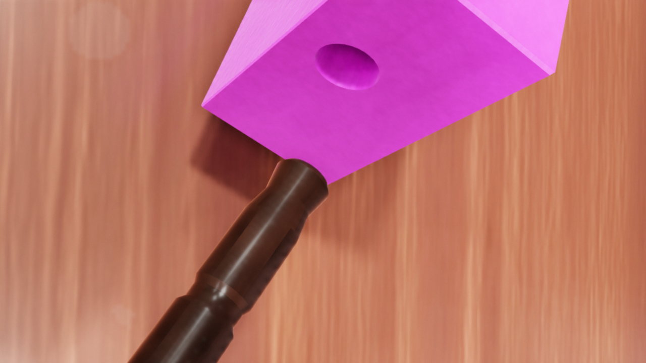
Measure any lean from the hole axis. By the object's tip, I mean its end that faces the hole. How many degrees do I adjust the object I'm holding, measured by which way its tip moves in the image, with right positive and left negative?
-13°
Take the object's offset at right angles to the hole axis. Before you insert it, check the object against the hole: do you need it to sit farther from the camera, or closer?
Farther
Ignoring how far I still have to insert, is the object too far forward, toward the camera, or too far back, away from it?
It's too far forward.
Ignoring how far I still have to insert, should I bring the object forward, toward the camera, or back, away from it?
I should bring it back.
